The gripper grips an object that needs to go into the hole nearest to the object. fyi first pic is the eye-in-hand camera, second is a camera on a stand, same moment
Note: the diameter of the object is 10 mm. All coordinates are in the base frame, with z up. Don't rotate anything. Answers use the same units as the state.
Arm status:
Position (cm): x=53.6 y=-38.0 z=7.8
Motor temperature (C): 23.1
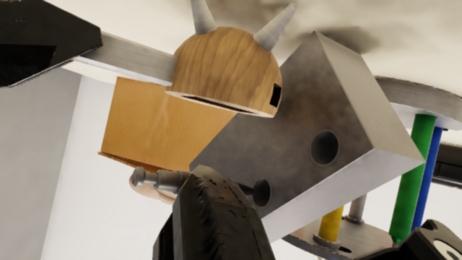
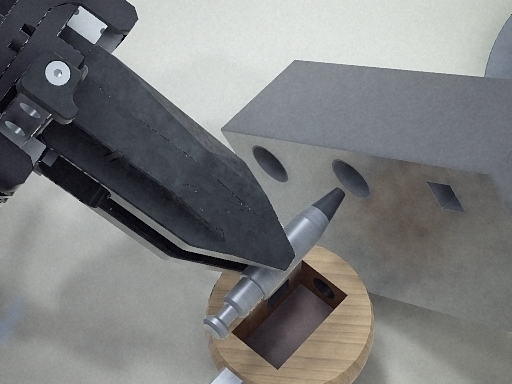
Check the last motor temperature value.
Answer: 23.1 C
